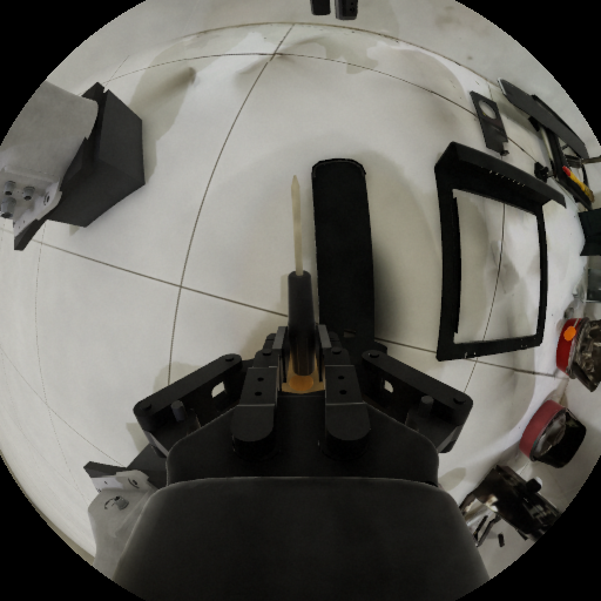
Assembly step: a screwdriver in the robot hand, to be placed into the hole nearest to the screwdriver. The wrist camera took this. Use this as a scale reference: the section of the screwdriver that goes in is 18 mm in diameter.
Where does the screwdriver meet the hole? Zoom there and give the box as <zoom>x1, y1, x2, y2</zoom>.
<zoom>230, 270, 380, 420</zoom>
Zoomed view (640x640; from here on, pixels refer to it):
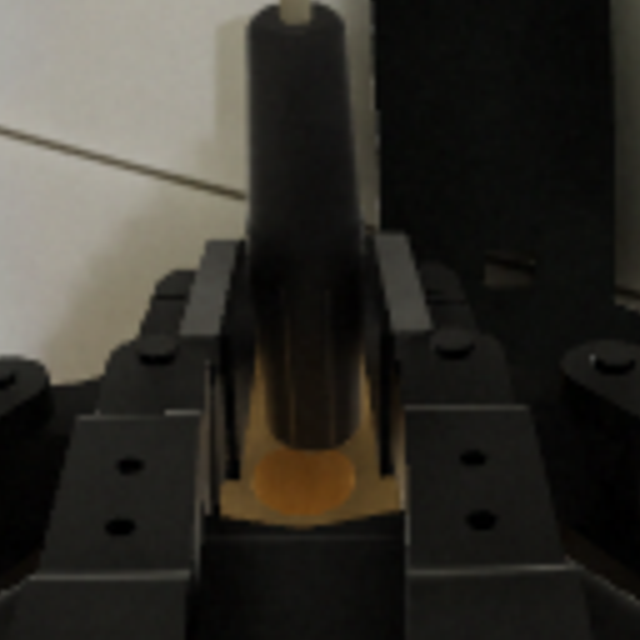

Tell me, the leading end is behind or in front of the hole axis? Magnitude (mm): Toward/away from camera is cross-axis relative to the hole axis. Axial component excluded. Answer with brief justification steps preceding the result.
Leading end at (313, 423), hole at (303, 478)
Gap along the axis ≈ 7.9 mm
Pushed straight in, it lands at (314, 453)
Its miss has a component of 23.8 px away from the viewer
Scale that way ≈ 3.79 px/mm
Offset = 23.8 / 3.79 = 6.3 mm
Final answer: behind, 6.3 mm

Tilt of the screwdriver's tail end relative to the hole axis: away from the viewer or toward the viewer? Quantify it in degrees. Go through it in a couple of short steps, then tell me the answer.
If it were straight, the screwdriver would be seen about 47° from end-on
It's seen about 39° from end-on
Its tail end leans 47 - 39 = 8° toward the viewer, so its leading end points away from the viewer
Final answer: toward, 8 degrees

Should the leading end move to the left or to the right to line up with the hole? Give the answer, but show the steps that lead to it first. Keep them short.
Leading end at (313, 423), hole at (303, 478)
Gap along the axis ≈ 7.9 mm
Pushed straight in, it lands at (314, 453)
Its miss has a component of 12.4 px to the right
Scale that way ≈ 5.43 px/mm
Offset = 12.4 / 5.43 = 2.3 mm
Final answer: left

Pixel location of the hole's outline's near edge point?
(305, 516)

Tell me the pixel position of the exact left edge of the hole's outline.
(251, 480)

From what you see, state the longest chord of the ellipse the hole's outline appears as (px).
103 px

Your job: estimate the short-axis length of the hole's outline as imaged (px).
73 px

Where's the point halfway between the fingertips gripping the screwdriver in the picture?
(307, 310)

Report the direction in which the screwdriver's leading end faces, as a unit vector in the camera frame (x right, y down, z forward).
[0.04, 0.83, 0.55]
